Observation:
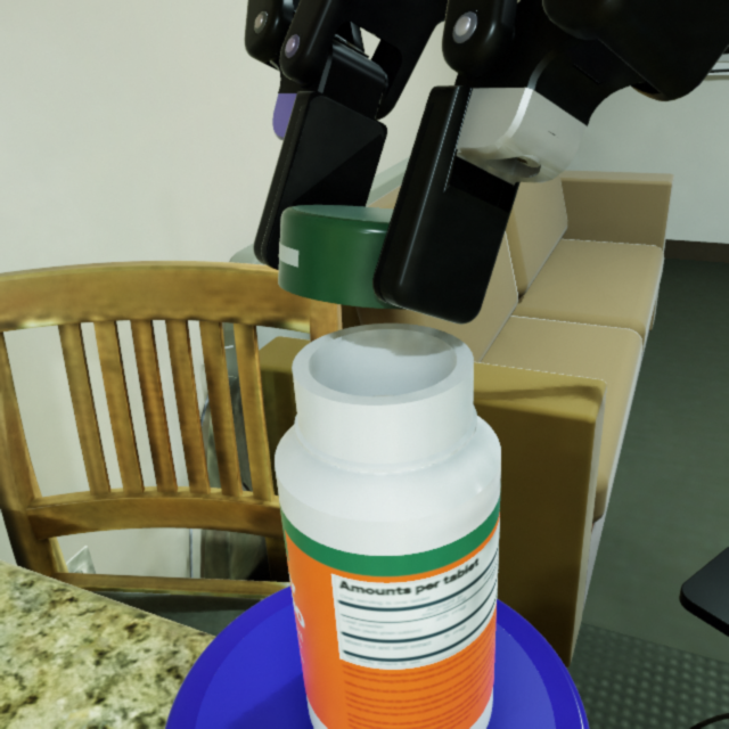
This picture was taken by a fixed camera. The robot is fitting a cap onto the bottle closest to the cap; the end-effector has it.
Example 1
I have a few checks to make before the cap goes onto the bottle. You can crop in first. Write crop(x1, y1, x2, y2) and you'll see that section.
crop(190, 150, 530, 490)
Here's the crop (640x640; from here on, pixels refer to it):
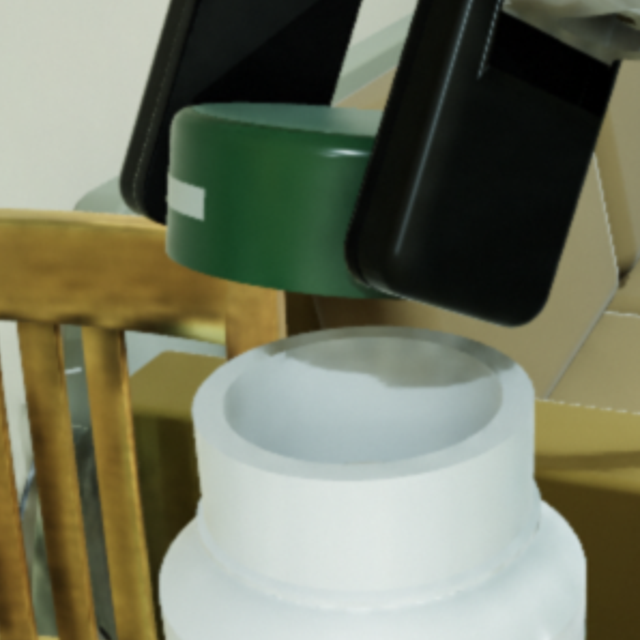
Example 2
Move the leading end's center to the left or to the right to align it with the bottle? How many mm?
right, 1 mm
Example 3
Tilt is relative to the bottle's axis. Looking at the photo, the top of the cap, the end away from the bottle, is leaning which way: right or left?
right
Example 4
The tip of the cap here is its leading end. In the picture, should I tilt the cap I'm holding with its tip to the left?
No
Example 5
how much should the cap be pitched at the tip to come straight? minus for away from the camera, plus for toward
-11°
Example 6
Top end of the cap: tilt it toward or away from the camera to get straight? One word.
toward
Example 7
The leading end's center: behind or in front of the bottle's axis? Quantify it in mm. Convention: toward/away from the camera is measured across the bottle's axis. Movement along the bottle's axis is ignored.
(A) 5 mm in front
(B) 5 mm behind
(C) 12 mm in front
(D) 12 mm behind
B
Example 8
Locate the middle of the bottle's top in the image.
[362, 394]
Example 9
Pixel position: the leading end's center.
[342, 260]
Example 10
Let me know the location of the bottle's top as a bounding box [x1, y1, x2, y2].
[193, 326, 533, 480]
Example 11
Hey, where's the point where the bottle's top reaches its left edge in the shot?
[191, 404]
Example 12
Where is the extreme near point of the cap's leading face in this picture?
[348, 297]
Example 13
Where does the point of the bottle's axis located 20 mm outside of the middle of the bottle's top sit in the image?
[353, 223]
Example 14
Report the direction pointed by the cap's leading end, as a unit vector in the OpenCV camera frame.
[-0.08, 0.96, 0.28]
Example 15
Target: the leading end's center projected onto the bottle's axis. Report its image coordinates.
[355, 276]
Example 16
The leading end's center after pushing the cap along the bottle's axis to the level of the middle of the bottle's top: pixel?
[348, 376]
